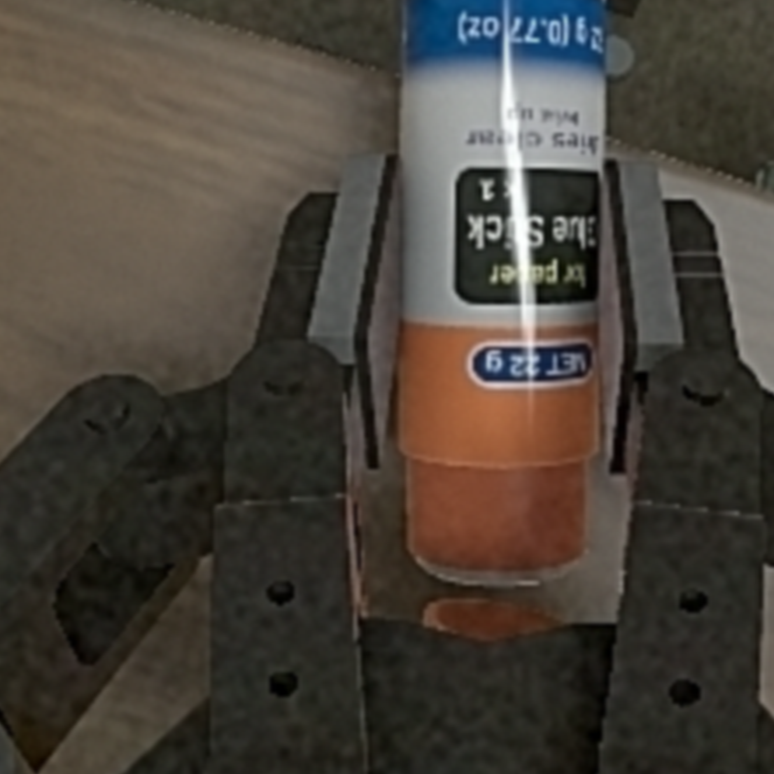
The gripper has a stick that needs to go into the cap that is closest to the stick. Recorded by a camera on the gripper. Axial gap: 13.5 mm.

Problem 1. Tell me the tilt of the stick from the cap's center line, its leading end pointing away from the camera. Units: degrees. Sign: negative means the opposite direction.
4
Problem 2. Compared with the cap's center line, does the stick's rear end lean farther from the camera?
No
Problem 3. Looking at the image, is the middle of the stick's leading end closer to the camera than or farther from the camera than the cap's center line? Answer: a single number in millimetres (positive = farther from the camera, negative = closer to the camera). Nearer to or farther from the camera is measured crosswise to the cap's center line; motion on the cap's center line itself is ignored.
-17
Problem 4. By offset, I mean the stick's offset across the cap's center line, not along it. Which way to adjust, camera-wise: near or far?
Far.
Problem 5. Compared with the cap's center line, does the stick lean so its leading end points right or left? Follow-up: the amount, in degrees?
Right, 11 degrees
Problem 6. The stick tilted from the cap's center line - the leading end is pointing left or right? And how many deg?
Right, 11 degrees
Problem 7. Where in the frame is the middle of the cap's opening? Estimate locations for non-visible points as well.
(511, 626)
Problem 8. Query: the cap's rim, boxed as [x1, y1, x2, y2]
[432, 600, 590, 655]
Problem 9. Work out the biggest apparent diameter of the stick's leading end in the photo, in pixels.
163 px
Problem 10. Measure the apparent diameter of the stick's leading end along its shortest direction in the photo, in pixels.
46 px
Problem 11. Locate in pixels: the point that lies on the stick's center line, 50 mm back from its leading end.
(501, 204)
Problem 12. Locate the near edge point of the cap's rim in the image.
(507, 649)
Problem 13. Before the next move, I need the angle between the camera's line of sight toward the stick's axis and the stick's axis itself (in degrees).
73 degrees
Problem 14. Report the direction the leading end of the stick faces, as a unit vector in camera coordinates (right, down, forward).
[-0.01, 1.00, 0.05]
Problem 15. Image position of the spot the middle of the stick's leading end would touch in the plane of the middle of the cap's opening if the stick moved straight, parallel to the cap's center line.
(476, 652)
